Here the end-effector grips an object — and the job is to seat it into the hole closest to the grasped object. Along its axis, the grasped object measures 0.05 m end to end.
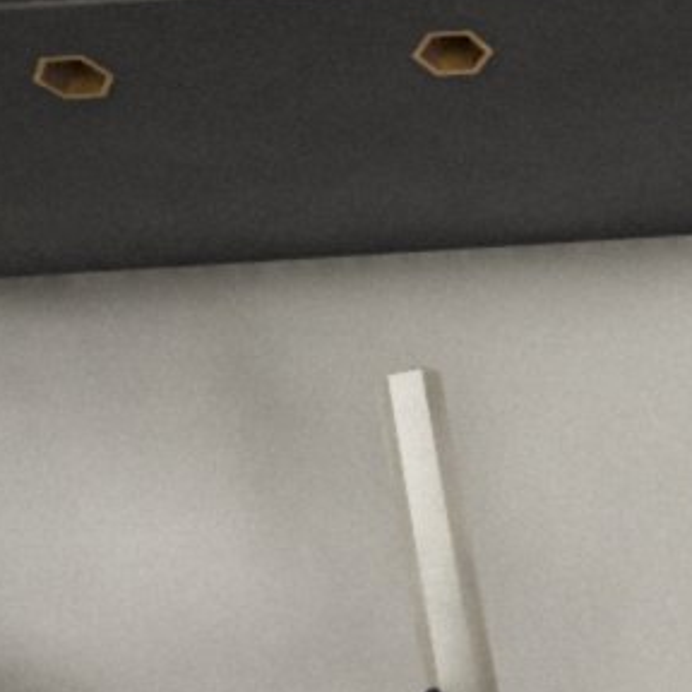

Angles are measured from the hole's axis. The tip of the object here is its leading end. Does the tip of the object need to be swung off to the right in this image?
Yes.

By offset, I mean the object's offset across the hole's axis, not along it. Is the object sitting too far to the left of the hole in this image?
Yes

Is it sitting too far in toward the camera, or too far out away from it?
Too far out away from it

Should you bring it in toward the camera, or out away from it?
In toward the camera

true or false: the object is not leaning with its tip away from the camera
true

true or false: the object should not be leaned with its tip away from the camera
false

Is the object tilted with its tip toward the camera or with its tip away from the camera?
It's tilted 9° with its tip toward the camera.
